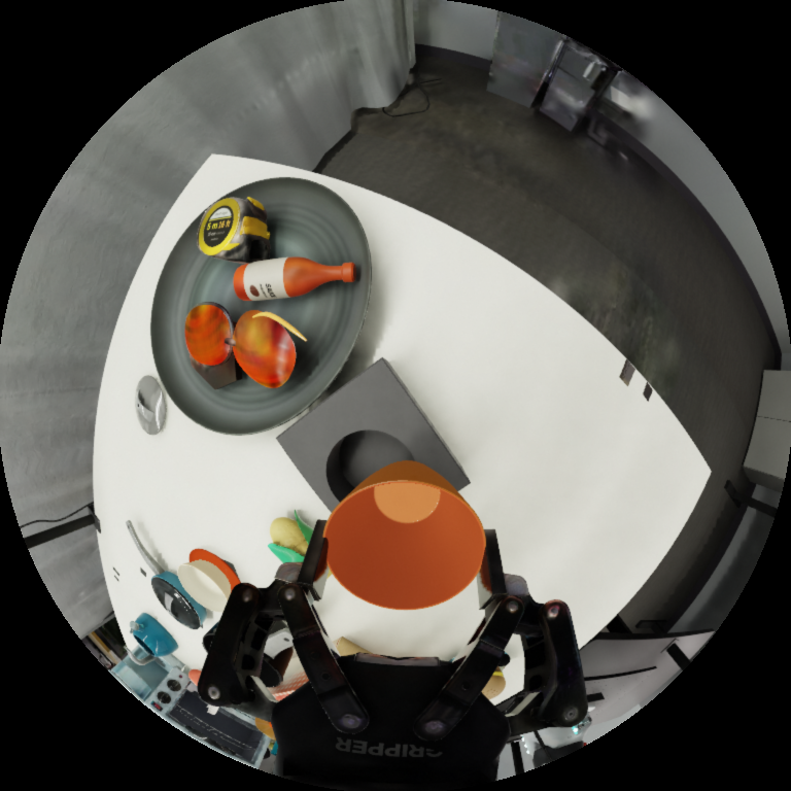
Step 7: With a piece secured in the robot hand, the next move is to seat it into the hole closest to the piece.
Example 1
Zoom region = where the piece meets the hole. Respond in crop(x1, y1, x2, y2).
crop(320, 390, 560, 630)
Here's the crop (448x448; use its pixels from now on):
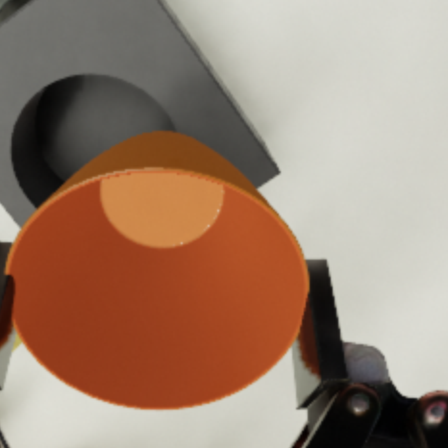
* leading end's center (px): (162, 192)
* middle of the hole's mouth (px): (94, 159)
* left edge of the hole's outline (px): (11, 138)
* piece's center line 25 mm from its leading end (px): (160, 219)
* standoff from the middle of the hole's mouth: 3.1 mm
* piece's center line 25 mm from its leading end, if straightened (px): (160, 221)
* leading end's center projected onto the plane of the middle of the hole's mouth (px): (162, 189)
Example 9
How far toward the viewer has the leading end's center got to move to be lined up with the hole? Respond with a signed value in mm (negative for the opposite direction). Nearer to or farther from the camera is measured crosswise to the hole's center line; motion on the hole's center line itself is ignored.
6.4
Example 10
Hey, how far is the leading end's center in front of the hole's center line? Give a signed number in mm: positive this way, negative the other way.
-6.4
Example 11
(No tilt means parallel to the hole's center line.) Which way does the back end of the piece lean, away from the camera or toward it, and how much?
Toward the camera, 2 degrees.
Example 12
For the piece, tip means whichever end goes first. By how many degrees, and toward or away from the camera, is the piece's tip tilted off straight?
2 degrees, away from the camera.
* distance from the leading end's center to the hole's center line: 29.4 mm
